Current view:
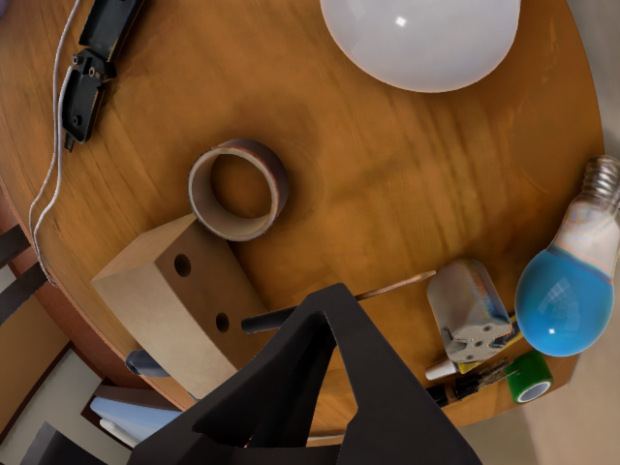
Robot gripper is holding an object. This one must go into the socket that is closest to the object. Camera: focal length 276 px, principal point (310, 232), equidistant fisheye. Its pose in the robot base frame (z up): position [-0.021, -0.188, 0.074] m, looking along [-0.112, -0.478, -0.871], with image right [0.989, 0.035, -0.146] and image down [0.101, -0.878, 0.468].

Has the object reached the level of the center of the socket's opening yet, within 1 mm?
no
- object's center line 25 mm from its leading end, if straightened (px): (299, 319)

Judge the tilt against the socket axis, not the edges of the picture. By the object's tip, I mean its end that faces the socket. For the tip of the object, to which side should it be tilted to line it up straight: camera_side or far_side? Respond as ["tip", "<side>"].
["tip", "camera_side"]
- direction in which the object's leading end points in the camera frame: [-0.82, 0.35, 0.44]
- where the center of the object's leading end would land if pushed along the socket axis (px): (220, 328)

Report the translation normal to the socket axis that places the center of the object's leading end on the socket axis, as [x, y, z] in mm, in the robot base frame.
[-0.2, 0.5, -3.1]
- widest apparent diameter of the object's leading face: 17 px
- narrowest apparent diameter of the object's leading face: 12 px
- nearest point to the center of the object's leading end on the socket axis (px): (247, 319)

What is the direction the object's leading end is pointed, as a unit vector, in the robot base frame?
[-0.83, -0.55, -0.10]
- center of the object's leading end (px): (246, 325)
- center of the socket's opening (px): (222, 322)

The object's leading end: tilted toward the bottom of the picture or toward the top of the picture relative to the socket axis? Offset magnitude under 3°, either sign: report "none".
down

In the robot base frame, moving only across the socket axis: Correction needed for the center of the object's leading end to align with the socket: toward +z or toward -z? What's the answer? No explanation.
-z

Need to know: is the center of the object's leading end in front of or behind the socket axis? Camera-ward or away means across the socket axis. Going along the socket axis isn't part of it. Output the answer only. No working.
in front

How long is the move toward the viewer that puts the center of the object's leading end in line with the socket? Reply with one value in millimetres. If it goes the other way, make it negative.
-2
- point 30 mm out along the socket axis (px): (279, 315)

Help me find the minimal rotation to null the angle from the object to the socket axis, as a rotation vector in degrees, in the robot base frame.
[-2, 5, -11]
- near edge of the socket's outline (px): (215, 323)
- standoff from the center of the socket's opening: 14 mm
